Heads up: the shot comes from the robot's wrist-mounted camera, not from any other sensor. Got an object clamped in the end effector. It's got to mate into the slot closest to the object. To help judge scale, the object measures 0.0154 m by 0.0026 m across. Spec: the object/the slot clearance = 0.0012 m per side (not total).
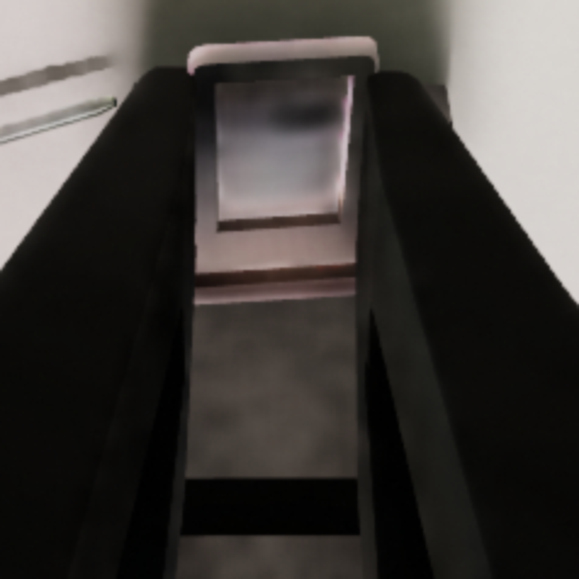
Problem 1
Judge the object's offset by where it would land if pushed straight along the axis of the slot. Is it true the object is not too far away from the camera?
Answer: No
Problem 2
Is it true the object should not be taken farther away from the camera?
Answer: Yes
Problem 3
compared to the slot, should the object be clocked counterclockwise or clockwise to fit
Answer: clockwise
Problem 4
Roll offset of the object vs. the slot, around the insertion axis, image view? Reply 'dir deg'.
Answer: ccw 2
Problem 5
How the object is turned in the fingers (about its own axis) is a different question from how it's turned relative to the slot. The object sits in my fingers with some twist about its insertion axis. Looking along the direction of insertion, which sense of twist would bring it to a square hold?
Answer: Clockwise
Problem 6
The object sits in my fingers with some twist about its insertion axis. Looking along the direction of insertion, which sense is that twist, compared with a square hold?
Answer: Counterclockwise
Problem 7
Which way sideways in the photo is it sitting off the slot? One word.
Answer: left
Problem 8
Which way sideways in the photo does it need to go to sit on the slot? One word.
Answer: right
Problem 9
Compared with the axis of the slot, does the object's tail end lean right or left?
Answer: Left
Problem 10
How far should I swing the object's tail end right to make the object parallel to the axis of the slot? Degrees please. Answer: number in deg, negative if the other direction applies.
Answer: 3
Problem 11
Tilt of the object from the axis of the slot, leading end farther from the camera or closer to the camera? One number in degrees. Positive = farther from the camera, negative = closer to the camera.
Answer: 2
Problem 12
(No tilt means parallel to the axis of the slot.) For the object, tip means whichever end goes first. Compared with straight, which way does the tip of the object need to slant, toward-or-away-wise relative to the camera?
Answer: Toward the camera
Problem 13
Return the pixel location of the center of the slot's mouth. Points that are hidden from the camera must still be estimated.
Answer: [300, 506]
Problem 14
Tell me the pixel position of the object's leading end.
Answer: [275, 287]
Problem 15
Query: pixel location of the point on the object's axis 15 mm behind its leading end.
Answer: [268, 122]
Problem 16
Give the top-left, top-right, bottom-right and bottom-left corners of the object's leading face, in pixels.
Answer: [161, 280], [387, 265], [391, 294], [161, 310]
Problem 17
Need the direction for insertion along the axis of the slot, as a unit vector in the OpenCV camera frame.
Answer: [-0.04, 0.85, 0.53]
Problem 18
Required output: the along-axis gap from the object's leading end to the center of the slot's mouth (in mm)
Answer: 19.0
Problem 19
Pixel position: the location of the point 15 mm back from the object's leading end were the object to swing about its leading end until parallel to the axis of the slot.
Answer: [282, 117]
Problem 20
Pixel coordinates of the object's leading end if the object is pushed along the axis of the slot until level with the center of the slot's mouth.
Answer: [268, 473]
